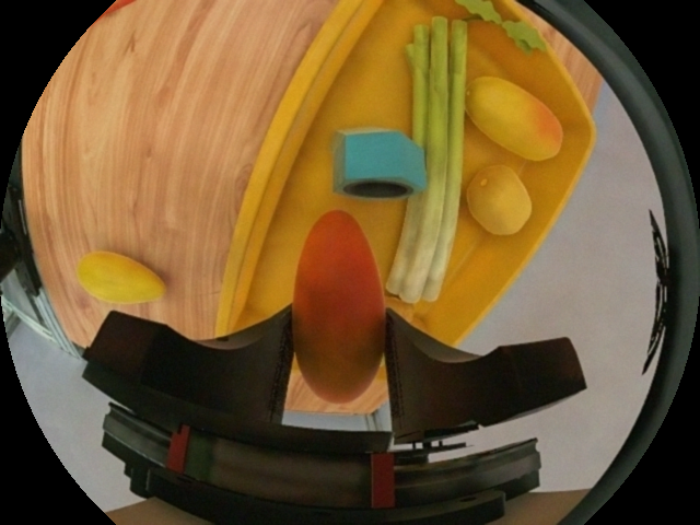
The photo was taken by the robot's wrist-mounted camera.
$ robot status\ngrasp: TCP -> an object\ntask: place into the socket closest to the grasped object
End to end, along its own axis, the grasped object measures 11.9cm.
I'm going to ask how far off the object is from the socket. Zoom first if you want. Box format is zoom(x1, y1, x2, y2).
zoom(190, 170, 500, 480)
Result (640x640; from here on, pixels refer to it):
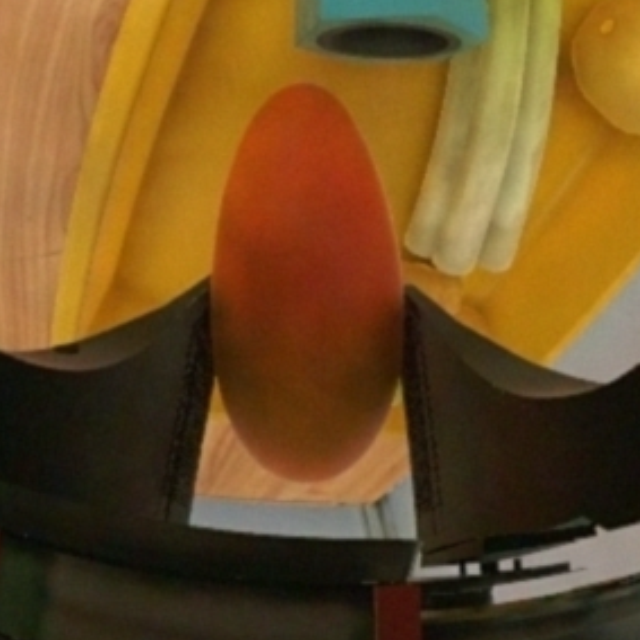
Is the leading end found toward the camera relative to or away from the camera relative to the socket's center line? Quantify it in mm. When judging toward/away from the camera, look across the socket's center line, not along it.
Hard to tell from this view: probably between 9.0 mm toward and 2.0 mm away. A closer look or another angle would help.
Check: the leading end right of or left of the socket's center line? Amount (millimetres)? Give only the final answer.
Left, 25.3 mm
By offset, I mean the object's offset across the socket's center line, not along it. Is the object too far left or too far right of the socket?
left
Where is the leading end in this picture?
[302, 83]
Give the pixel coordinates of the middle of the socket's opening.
[389, 43]
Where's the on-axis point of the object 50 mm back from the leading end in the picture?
[303, 259]
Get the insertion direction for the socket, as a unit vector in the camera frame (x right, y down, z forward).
[0.00, -1.00, -0.03]
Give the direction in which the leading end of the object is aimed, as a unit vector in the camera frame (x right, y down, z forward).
[-0.01, -1.00, 0.03]
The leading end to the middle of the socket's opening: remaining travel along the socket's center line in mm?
13.2 mm
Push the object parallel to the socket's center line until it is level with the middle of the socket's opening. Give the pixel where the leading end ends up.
[303, 39]
